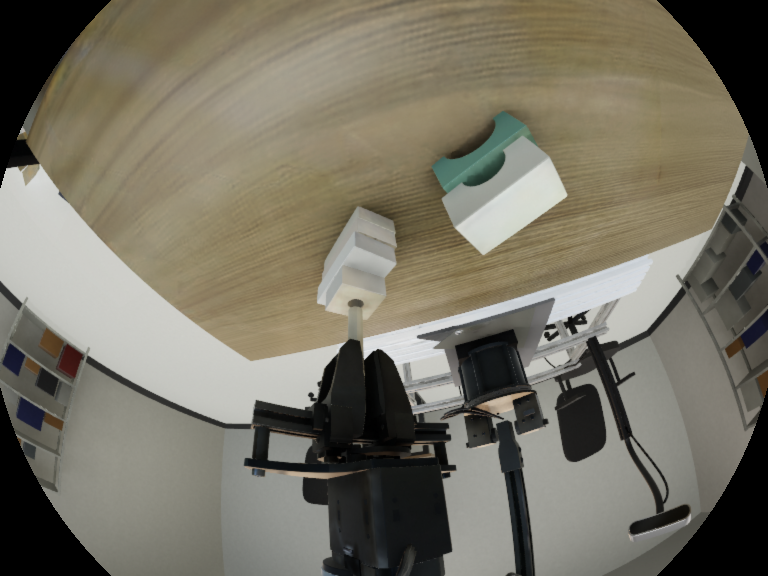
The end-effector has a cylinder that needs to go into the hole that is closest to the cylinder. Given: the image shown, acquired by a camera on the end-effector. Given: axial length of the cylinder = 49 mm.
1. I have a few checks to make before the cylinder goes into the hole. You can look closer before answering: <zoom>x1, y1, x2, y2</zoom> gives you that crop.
<zoom>310, 250, 410, 350</zoom>
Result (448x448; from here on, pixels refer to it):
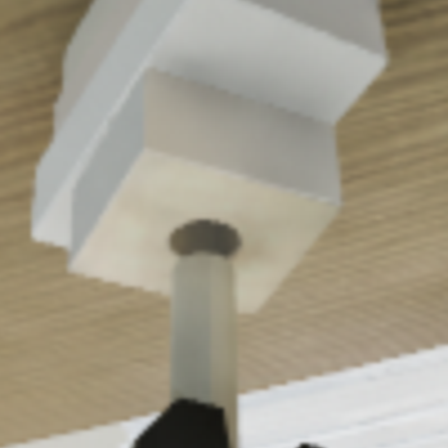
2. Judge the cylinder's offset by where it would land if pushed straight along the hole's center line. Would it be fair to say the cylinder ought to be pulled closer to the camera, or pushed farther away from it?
pulled
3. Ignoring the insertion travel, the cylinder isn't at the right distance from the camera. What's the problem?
It's too far from the camera.
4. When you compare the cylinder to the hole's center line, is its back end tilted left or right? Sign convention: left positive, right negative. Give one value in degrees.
+1
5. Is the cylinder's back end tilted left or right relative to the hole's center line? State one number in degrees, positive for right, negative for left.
-1
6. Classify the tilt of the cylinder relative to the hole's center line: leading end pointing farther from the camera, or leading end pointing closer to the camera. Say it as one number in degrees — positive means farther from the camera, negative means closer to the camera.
+4
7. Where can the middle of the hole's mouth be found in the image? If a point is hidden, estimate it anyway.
(204, 242)
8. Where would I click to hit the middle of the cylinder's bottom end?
(203, 272)
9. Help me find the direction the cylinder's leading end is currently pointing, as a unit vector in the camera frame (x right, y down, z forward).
[-0.07, -0.72, 0.69]
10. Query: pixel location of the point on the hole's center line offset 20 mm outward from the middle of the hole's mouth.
(208, 366)
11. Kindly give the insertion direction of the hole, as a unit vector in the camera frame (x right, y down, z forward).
[-0.09, -0.77, 0.63]
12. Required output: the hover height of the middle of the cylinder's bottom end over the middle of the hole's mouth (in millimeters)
3.9 mm
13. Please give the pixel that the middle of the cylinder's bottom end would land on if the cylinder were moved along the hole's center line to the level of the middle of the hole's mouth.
(202, 249)
